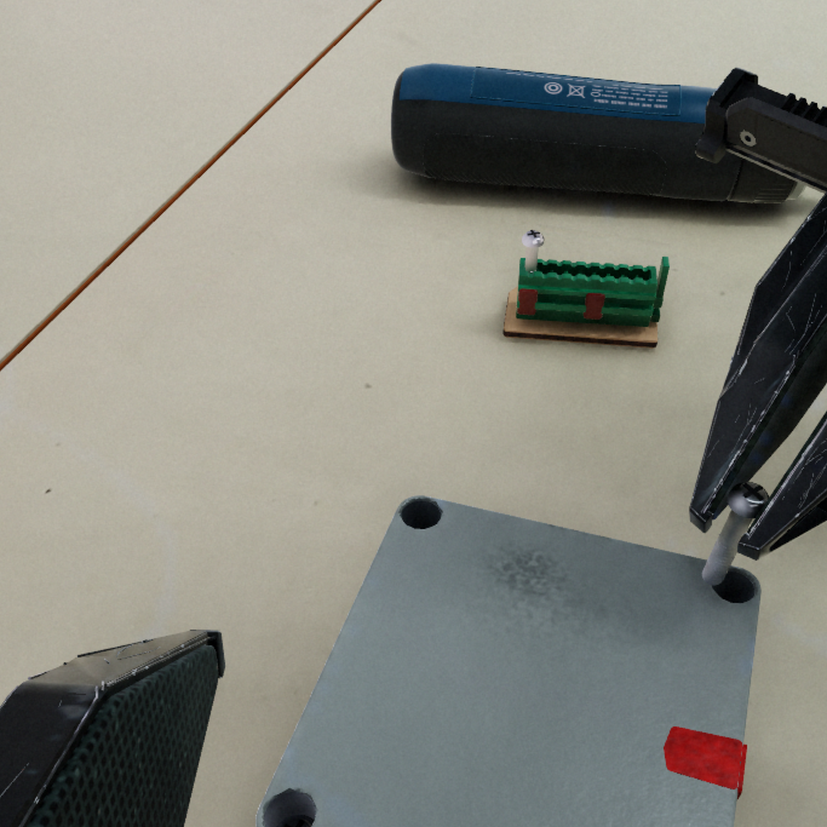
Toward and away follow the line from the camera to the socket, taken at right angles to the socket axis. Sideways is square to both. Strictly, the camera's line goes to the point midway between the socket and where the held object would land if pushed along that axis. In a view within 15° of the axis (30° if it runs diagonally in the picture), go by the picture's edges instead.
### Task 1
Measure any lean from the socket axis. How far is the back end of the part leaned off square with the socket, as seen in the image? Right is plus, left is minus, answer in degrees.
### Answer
4°
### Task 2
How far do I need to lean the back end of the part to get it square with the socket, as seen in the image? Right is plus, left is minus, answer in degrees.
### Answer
-4°
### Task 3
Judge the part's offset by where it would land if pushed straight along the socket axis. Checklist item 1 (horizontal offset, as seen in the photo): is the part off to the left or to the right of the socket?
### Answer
Left
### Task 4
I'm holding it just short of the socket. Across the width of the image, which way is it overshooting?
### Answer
To the left.
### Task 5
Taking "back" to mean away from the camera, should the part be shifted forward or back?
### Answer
back
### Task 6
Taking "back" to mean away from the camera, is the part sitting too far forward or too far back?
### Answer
too far forward
